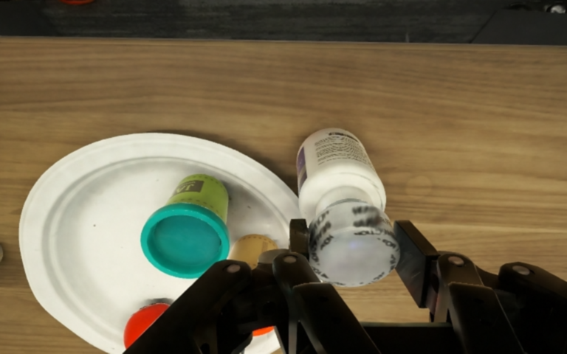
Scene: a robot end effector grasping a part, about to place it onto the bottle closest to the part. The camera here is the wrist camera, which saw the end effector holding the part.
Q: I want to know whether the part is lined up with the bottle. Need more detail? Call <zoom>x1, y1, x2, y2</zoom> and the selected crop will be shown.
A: <zoom>290, 160, 410, 280</zoom>
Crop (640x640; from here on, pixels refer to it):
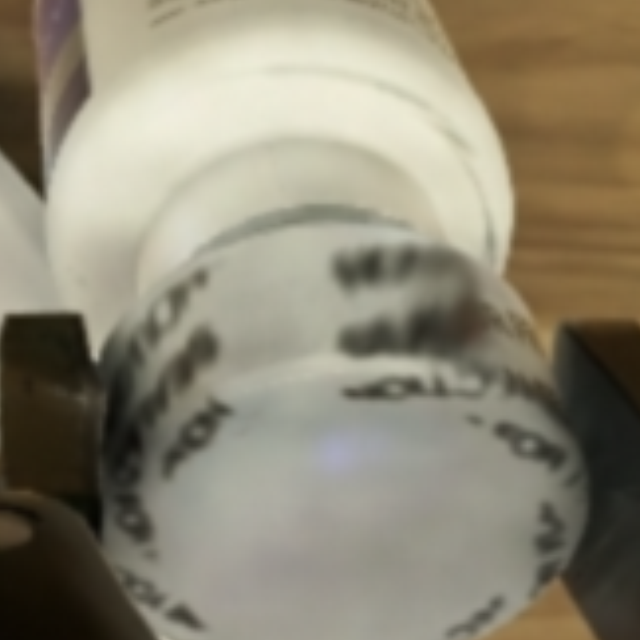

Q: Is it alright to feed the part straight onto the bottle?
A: Not yet. Swing the part's rear end 2° to the right and 12° toward the viewer, pivoting on its leading end. Shift the part 0.6 mm to the right and 2.2 mm away from the viewer. Then guide it straight on.

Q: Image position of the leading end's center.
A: (310, 374)

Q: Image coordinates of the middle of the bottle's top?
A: (311, 353)

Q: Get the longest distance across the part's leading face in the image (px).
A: 445

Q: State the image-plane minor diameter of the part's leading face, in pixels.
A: 298

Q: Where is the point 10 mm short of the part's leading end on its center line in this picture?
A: (328, 462)

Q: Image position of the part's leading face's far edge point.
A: (349, 511)

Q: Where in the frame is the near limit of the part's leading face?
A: (267, 218)

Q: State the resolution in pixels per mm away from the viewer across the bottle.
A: 9.2

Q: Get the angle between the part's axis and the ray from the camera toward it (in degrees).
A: 47

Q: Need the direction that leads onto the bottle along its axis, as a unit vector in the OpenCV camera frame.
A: [0.01, -0.44, 0.90]

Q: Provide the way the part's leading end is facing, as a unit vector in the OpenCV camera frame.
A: [-0.01, -0.62, 0.79]

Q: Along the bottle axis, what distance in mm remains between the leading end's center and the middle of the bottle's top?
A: 6.1 mm

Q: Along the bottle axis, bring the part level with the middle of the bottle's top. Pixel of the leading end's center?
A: (300, 335)
